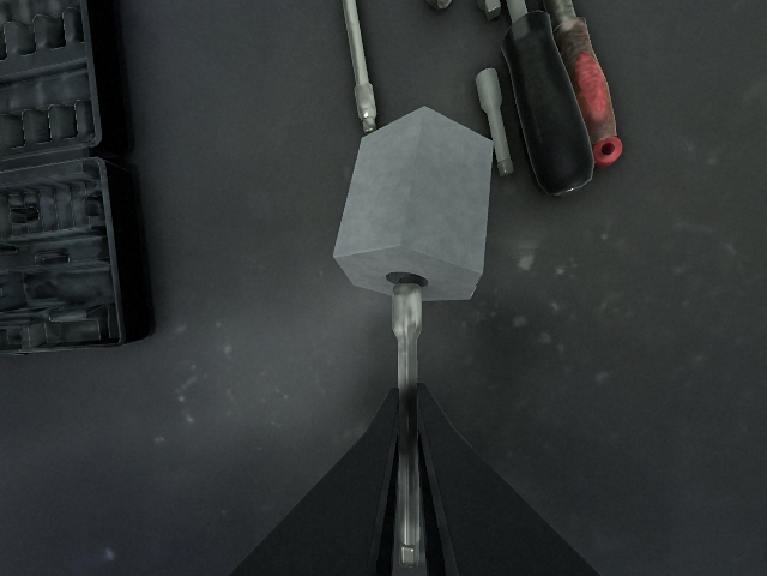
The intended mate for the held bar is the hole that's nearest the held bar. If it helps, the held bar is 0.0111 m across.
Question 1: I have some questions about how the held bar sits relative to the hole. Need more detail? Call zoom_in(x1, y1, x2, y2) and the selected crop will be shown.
zoom_in(330, 260, 490, 420)
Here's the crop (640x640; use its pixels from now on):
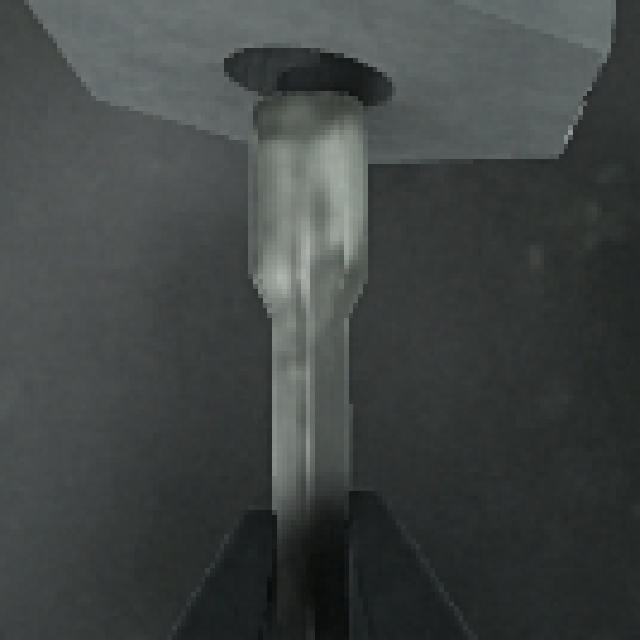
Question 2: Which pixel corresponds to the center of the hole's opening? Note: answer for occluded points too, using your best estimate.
x=308, y=79
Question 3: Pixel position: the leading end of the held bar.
x=307, y=99
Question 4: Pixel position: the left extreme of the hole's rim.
x=222, y=66
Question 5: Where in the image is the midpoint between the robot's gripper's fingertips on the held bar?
x=311, y=555
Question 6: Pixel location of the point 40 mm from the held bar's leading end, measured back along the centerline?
x=311, y=526
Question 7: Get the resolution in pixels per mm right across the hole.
10.1
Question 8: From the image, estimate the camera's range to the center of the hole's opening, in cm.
11.7 cm
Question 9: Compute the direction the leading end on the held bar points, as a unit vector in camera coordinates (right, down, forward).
[0.00, -0.99, 0.14]
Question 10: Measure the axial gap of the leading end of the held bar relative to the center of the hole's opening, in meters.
0.0021 m
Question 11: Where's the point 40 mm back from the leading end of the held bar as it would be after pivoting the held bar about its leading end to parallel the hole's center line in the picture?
x=239, y=528
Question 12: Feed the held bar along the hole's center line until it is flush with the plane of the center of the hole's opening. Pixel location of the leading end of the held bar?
x=311, y=78
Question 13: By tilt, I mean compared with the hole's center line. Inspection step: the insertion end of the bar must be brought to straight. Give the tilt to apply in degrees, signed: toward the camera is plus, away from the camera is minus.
-10°
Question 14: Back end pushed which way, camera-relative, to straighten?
Toward the camera.
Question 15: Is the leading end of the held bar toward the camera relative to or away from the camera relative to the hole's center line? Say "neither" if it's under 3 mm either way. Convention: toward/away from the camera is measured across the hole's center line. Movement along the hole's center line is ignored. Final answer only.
neither
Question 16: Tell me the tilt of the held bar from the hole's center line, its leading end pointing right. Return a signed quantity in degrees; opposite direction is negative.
-10
